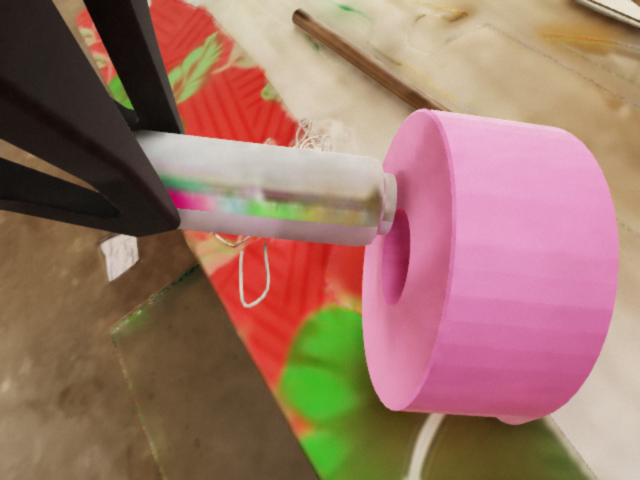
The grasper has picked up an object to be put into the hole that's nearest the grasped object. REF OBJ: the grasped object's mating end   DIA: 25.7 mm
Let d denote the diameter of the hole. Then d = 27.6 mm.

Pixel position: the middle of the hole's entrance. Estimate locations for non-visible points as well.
x=394, y=257
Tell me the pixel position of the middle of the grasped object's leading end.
x=388, y=204
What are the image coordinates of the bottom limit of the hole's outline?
x=388, y=306
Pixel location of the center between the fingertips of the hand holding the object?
x=164, y=188
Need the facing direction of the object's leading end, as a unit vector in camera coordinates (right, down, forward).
[0.99, 0.10, 0.11]
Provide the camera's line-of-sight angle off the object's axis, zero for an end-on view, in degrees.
76°
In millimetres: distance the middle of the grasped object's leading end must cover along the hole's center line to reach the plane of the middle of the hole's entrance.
2.3 mm
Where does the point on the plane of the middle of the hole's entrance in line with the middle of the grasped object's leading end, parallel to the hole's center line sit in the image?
x=395, y=205
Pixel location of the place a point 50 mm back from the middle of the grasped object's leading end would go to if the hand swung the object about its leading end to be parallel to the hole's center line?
x=212, y=184
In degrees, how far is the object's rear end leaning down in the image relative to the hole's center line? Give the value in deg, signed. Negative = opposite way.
+1
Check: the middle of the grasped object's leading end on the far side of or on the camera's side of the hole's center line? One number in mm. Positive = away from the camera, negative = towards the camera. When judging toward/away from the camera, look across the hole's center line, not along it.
+4.7
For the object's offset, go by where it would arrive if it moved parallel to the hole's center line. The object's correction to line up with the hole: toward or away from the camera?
Toward
